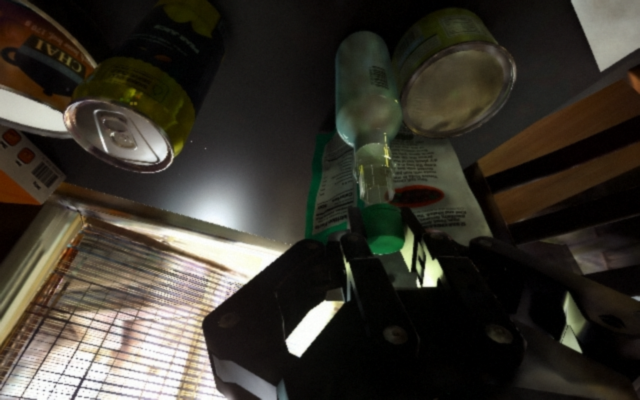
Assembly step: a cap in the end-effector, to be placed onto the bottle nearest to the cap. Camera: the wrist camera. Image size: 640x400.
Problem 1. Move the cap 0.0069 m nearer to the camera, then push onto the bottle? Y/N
Yes. It's already straight, so go ahead.

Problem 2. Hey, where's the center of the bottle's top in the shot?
(377, 195)

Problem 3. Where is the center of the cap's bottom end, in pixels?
(379, 215)

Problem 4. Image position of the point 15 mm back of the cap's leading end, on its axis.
(382, 237)

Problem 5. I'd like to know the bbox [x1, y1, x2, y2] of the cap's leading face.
[359, 203, 401, 225]

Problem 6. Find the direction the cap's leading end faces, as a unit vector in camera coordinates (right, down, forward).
[0.02, -0.81, 0.59]

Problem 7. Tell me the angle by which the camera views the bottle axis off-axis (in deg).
54°

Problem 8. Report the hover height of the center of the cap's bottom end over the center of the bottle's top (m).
0.0091 m

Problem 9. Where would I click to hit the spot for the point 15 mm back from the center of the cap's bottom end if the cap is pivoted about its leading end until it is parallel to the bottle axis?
(382, 237)

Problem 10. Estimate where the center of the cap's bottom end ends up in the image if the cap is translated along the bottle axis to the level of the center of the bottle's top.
(378, 202)
